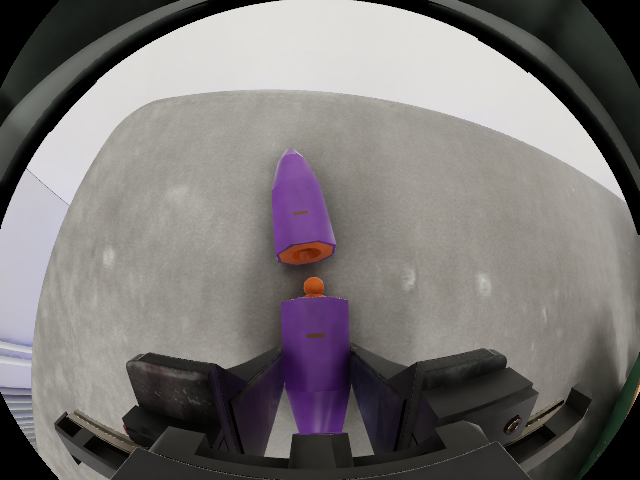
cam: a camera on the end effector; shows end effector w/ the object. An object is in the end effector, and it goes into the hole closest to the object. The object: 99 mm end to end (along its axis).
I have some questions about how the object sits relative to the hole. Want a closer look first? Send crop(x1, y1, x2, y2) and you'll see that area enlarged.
crop(260, 210, 400, 350)
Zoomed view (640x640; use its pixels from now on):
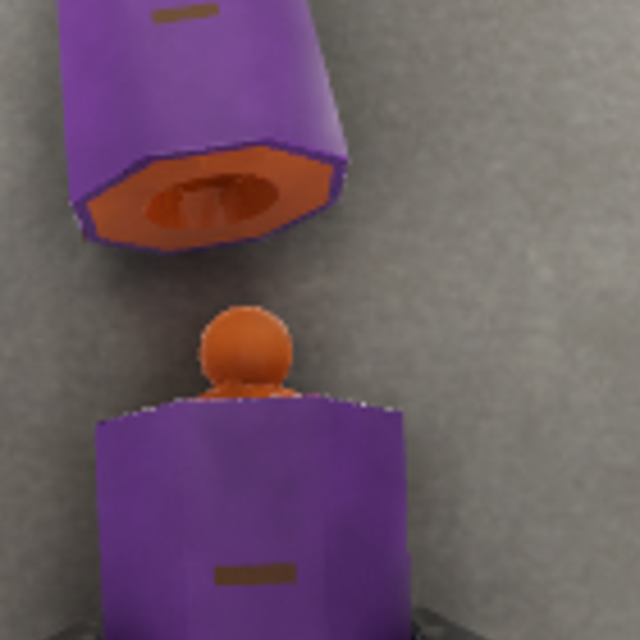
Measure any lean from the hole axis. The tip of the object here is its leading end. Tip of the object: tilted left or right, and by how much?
Right by 7°
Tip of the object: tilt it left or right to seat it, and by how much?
Left by 7°
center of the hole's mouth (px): [212, 202]
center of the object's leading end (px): [244, 308]
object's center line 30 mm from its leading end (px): [255, 559]
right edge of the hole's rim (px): [278, 191]
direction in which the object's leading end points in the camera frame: [-0.05, -0.89, 0.45]
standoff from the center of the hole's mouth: 14.6 mm
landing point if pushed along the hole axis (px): [225, 196]
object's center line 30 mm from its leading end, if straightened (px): [289, 556]
